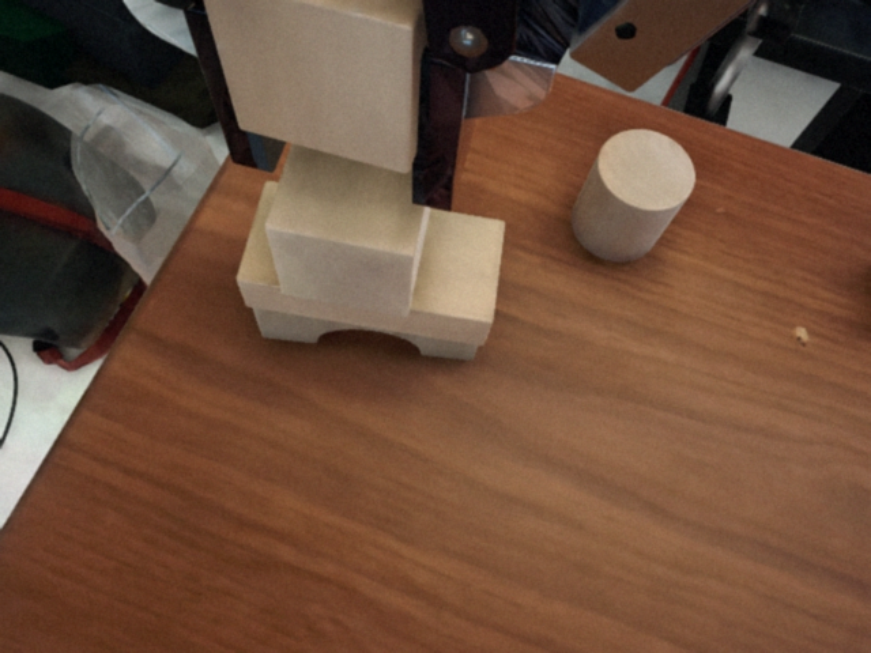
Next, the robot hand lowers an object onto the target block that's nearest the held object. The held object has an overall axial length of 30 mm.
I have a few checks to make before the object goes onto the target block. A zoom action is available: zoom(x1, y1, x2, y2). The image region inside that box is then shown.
zoom(220, 0, 650, 430)
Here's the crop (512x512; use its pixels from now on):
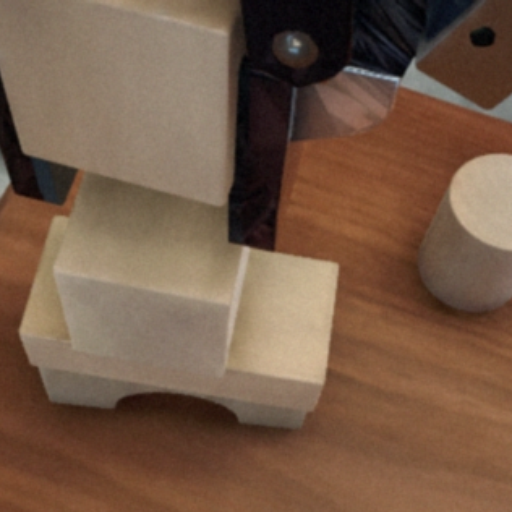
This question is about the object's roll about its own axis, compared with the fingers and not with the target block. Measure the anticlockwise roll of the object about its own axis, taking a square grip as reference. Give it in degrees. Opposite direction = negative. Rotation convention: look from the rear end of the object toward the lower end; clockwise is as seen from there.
-3
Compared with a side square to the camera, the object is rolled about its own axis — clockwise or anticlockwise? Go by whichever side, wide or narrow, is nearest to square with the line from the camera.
Clockwise
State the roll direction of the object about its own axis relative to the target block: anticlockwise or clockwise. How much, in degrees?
Clockwise, 6 degrees
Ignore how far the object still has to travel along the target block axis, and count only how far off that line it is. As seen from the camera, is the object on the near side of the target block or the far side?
far
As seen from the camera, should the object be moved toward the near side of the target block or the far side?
near
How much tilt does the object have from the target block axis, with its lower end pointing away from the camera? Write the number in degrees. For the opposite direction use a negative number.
-1
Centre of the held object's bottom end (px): (155,107)
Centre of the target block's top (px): (160,213)
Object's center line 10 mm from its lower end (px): (151,52)
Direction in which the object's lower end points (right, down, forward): [-0.06, 0.43, 0.90]
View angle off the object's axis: 44 degrees
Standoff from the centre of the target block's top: 23.4 mm
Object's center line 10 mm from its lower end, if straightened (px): (153,53)
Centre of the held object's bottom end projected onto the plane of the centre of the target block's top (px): (159,206)
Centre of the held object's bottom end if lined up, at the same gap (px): (157,115)
